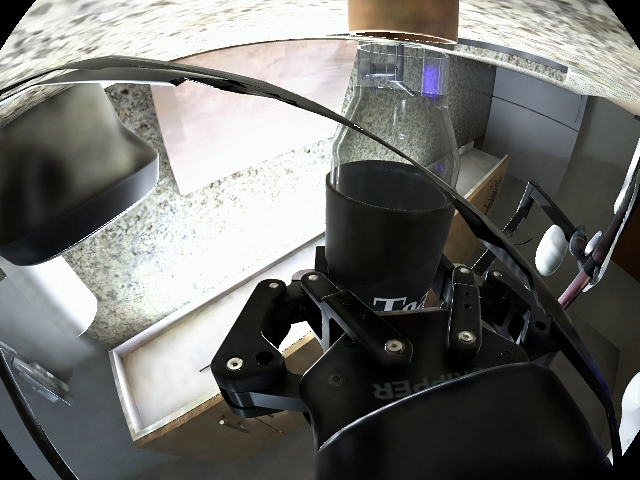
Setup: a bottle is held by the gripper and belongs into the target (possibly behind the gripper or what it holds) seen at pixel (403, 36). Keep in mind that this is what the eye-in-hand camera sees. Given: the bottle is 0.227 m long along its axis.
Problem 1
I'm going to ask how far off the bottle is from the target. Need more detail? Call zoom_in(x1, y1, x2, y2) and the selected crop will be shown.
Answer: zoom_in(260, 0, 590, 330)
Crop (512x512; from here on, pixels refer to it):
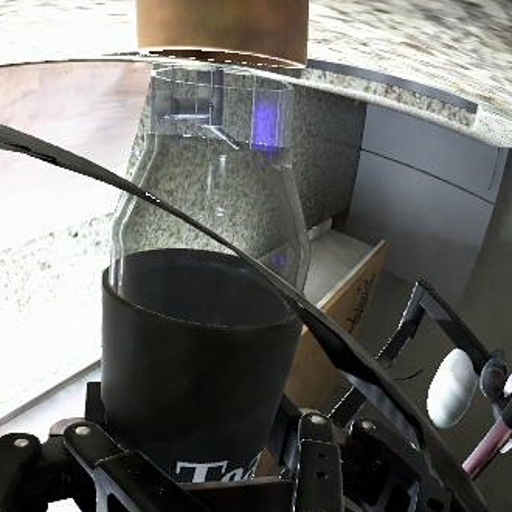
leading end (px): (221, 79)
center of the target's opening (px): (222, 56)
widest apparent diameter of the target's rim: 153 px
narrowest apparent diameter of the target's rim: 10 px
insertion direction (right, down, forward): [-0.05, -0.74, -0.67]
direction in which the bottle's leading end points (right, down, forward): [-0.01, -0.82, -0.58]
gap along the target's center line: 6.9 mm
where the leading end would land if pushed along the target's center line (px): (221, 56)
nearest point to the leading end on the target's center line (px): (221, 79)
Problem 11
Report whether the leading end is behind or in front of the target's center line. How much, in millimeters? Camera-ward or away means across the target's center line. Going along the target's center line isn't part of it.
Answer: Hard to tell from this view: probably between 22.0 mm in front and 8.0 mm behind. I'd look again from closer, or from another side.
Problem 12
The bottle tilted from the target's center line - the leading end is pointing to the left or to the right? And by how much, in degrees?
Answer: 0°
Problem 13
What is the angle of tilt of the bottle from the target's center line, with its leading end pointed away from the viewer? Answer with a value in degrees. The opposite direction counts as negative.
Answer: 7
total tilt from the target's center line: 7°
